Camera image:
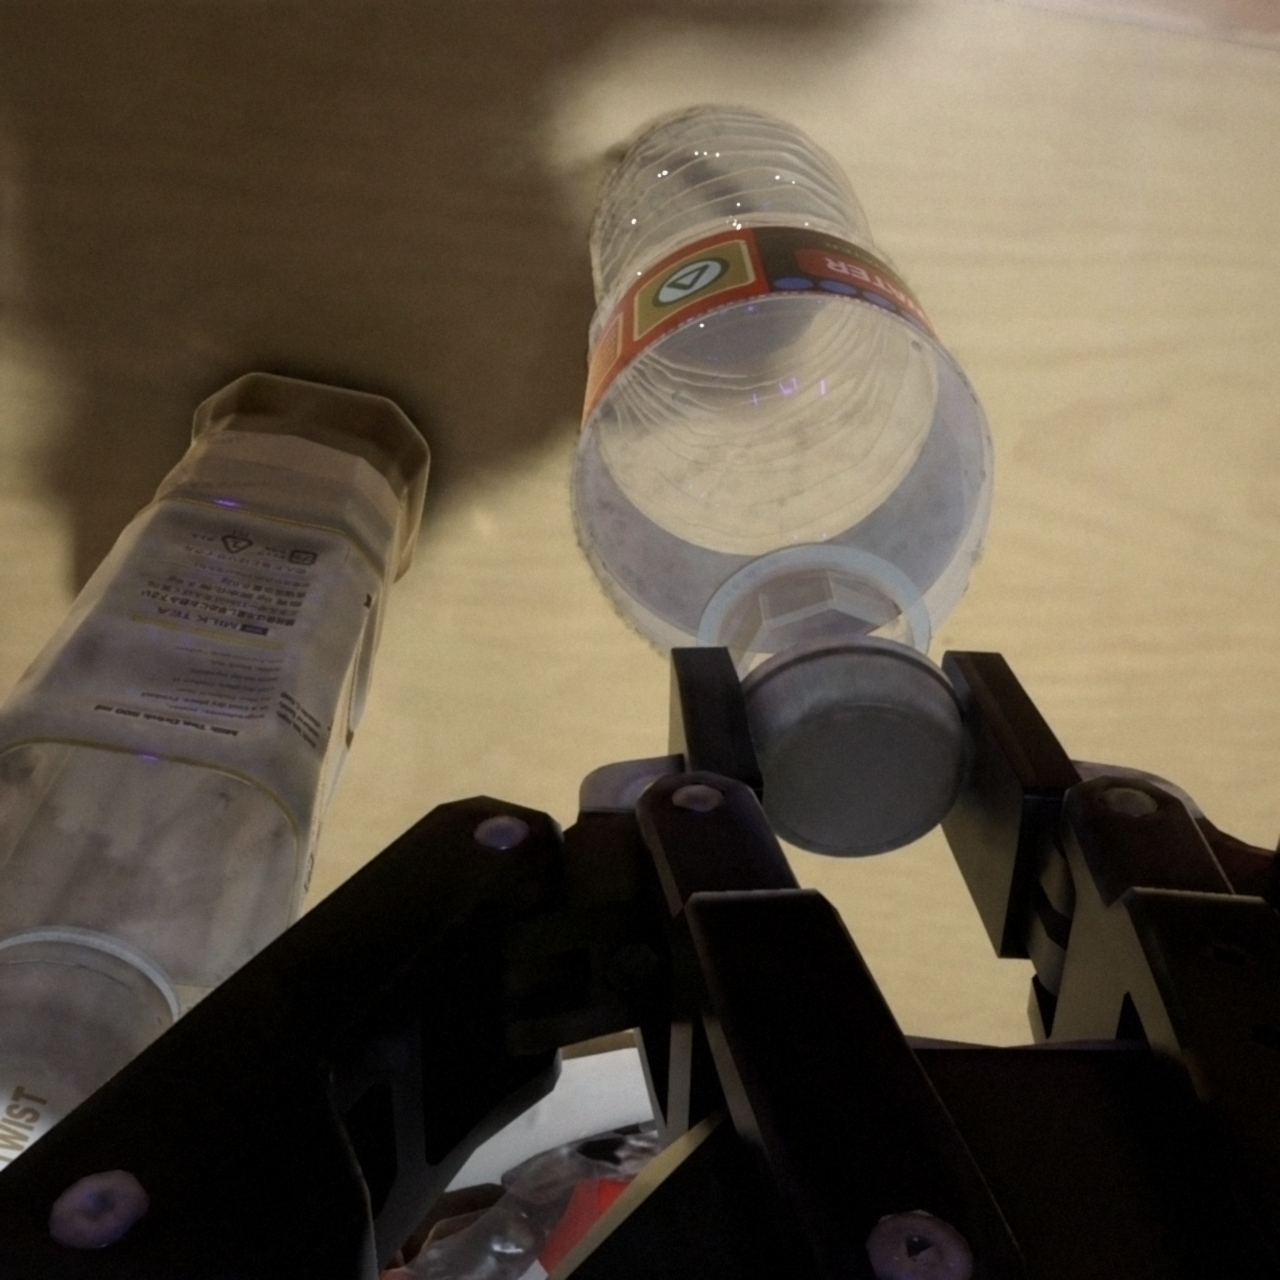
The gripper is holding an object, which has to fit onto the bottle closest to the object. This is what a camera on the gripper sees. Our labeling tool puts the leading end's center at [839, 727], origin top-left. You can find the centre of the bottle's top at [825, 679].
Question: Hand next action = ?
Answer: Shift the object 2.2 mm to the near side. Then push it straight on.
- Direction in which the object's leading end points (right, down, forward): [-0.01, -0.52, 0.85]
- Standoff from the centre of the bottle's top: 7.5 mm
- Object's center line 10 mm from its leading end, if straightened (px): [851, 778]
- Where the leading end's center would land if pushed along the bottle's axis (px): [831, 692]
